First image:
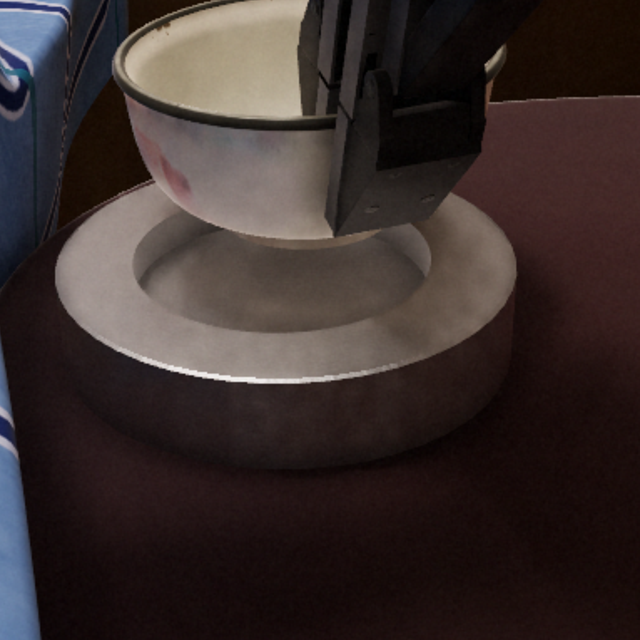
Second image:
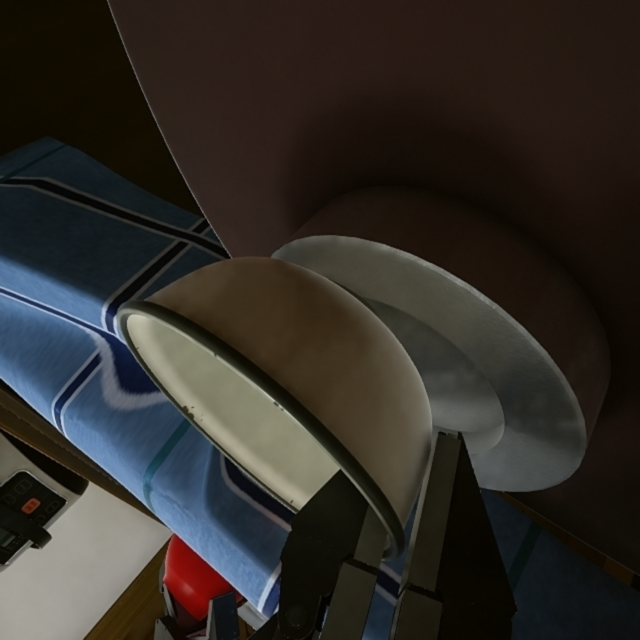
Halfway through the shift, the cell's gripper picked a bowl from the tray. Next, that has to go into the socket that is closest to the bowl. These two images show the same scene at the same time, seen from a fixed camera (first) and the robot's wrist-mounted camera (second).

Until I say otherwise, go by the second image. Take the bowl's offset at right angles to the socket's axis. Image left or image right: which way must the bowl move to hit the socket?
Image right
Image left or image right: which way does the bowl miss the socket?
Image left
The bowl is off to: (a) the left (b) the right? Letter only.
a
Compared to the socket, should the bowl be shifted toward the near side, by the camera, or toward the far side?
Toward the far side, 9 mm.
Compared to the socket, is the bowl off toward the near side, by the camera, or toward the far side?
Toward the near side, 9 mm.
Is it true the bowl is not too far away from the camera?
Yes
